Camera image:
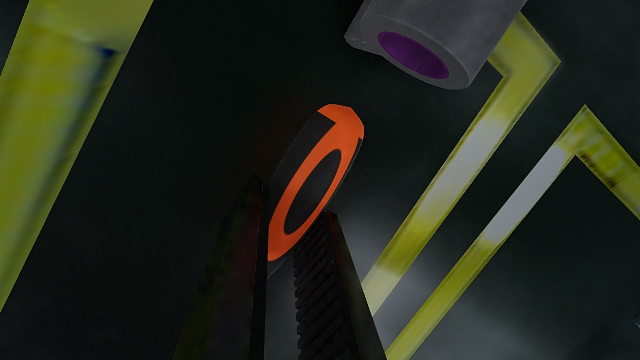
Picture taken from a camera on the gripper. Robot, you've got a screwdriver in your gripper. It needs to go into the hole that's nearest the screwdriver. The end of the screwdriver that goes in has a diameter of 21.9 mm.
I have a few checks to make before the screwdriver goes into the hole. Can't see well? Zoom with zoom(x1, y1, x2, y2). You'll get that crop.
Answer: zoom(190, 0, 510, 320)
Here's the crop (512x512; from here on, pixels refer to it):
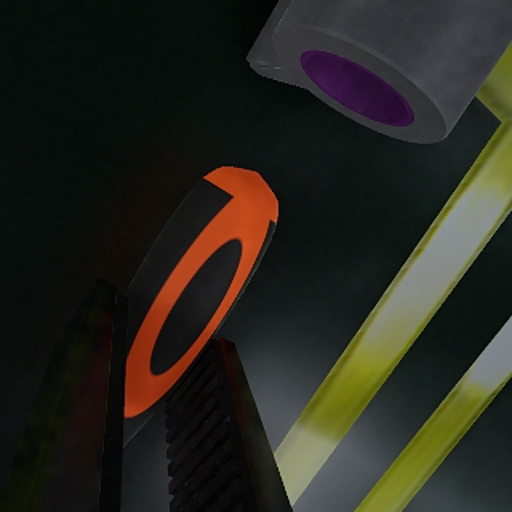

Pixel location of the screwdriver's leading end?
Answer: (257, 172)

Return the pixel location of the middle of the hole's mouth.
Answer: (355, 90)

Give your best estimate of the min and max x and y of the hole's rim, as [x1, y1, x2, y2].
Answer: [305, 54, 407, 123]

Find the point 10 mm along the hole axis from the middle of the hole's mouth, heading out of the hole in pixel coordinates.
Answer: (326, 136)

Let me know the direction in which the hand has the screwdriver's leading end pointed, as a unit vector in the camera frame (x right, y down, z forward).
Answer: [0.52, -0.83, -0.17]

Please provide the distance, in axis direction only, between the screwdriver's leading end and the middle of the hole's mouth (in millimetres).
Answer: 23 mm

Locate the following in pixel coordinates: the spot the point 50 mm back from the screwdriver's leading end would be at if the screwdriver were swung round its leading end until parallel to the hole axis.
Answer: (140, 363)

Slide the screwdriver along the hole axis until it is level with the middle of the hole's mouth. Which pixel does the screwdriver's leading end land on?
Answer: (317, 73)

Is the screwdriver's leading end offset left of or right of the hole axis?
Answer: left

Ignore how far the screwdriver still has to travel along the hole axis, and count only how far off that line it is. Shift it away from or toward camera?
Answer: Toward

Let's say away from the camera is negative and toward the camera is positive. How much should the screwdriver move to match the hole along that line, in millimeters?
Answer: +3 mm
